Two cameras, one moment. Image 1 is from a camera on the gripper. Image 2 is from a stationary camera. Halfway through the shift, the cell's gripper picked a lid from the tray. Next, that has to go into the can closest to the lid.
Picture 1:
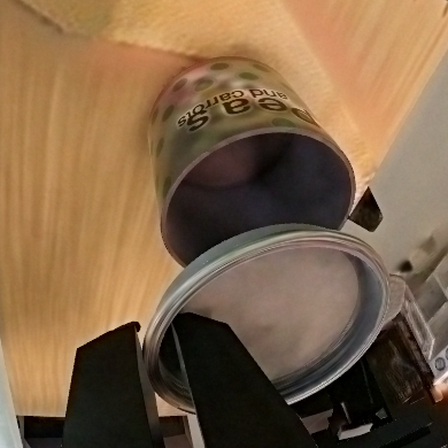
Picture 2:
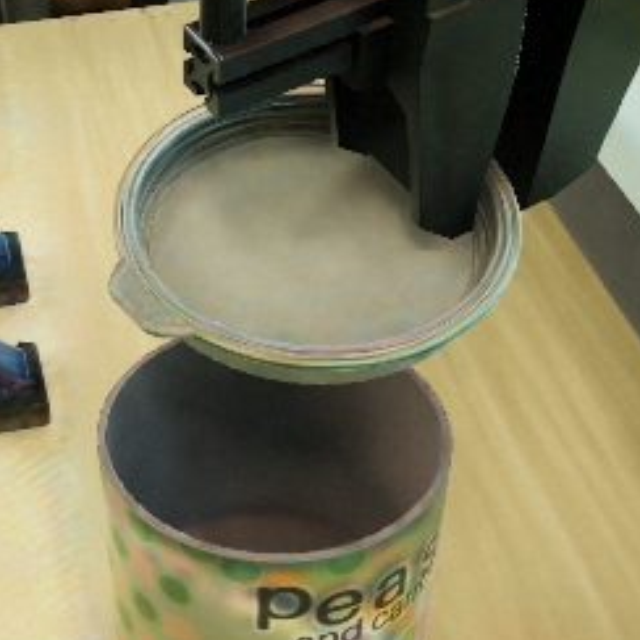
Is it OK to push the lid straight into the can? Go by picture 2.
Not yet. Tilt the lid's rear end 2° to the left and 10° away from the viewer, pivoting on its leading end. Move the lid 5.3 mm to the left and 7.8 mm toward the viewer. Then slide it straight in.
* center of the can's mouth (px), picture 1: (262, 217)
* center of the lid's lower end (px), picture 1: (264, 319)
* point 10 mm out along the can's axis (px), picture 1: (272, 239)
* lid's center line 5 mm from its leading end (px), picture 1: (271, 332)
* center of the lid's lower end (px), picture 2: (308, 248)
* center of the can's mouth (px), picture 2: (271, 427)
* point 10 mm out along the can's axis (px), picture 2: (272, 385)
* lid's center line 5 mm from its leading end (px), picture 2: (311, 227)
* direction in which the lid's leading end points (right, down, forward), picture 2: [0.08, 0.64, 0.76]
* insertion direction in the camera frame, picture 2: [0.09, 0.76, 0.64]
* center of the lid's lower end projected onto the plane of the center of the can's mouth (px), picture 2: (301, 399)
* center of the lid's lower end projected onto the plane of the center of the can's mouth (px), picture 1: (234, 229)
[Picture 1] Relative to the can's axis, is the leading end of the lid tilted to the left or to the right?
left
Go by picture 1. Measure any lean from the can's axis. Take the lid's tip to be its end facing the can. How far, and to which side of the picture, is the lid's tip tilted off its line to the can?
6° to the left
